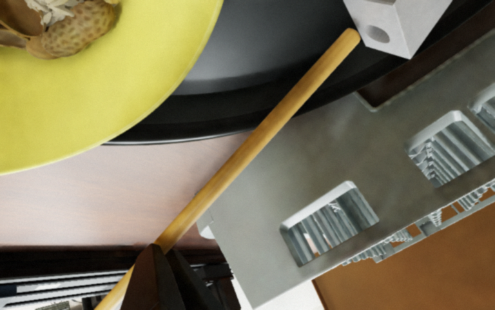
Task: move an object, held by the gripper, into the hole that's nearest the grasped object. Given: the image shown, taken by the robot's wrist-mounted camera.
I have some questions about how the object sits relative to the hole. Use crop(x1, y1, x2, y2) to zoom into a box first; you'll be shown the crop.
crop(310, 0, 420, 110)
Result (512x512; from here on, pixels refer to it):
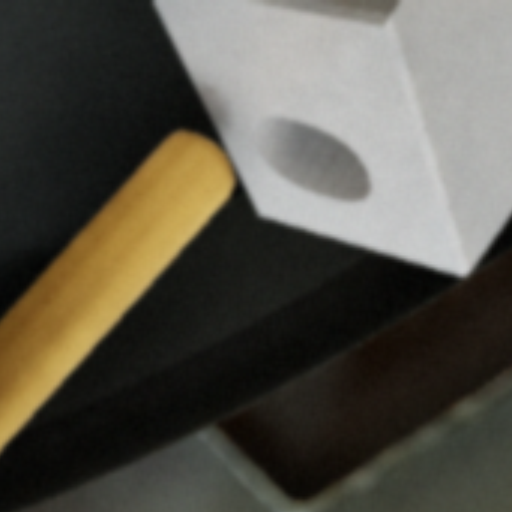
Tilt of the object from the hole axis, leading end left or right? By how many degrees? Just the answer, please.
9° right
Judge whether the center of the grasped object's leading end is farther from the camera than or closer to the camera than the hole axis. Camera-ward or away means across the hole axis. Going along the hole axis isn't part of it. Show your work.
Leading end at (209, 155), hole at (310, 159)
Gap along the axis ≈ 2.8 mm
Pushed straight in, it lands at (228, 125)
Its miss has a component of 13.3 px farther from the camera
Scale that way ≈ 5.43 px/mm
Offset = 13.3 / 5.43 = 2.4 mm
Final answer: farther
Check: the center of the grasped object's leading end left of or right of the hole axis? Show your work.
Leading end at (209, 155), hole at (310, 159)
Gap along the axis ≈ 2.8 mm
Pushed straight in, it lands at (228, 125)
Its miss has a component of 86.6 px left
Scale that way ≈ 12.12 px/mm
Offset = 86.6 / 12.12 = 7.1 mm
Final answer: left
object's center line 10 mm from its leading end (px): (125, 247)
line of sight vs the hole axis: 67°
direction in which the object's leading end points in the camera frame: [0.67, -0.73, -0.12]
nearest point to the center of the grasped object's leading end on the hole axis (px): (289, 189)
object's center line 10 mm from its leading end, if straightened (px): (139, 258)
